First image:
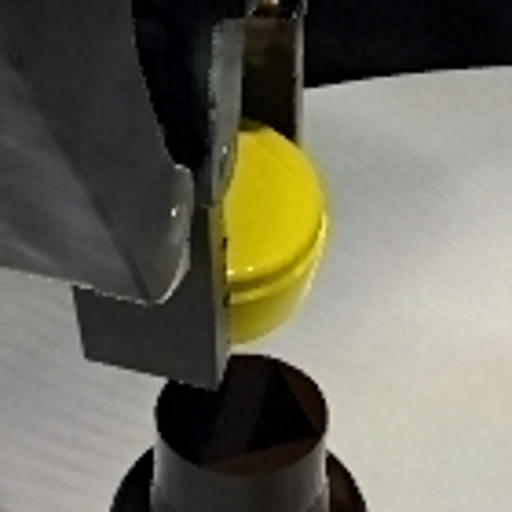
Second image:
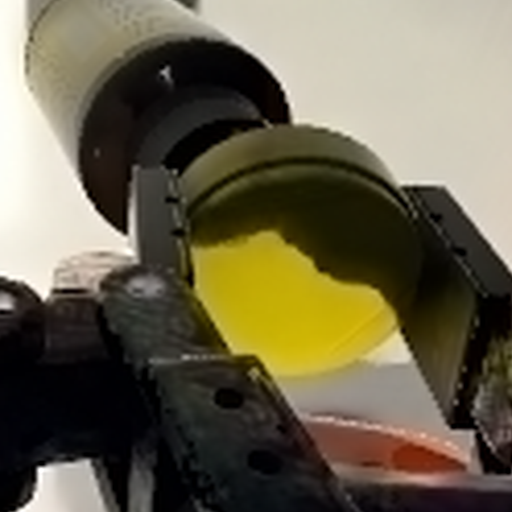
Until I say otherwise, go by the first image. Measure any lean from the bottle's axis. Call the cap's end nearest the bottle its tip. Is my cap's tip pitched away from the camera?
Yes.
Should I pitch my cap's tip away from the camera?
No.
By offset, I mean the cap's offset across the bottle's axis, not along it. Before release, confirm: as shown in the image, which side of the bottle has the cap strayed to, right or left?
Left
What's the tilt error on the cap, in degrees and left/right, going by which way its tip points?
6° left
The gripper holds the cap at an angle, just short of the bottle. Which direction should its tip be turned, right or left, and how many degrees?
Right, 6 degrees
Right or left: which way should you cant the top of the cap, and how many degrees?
Left, 6 degrees
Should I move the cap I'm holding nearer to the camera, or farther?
I should move it farther.
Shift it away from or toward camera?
Away
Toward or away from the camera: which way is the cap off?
Toward the camera
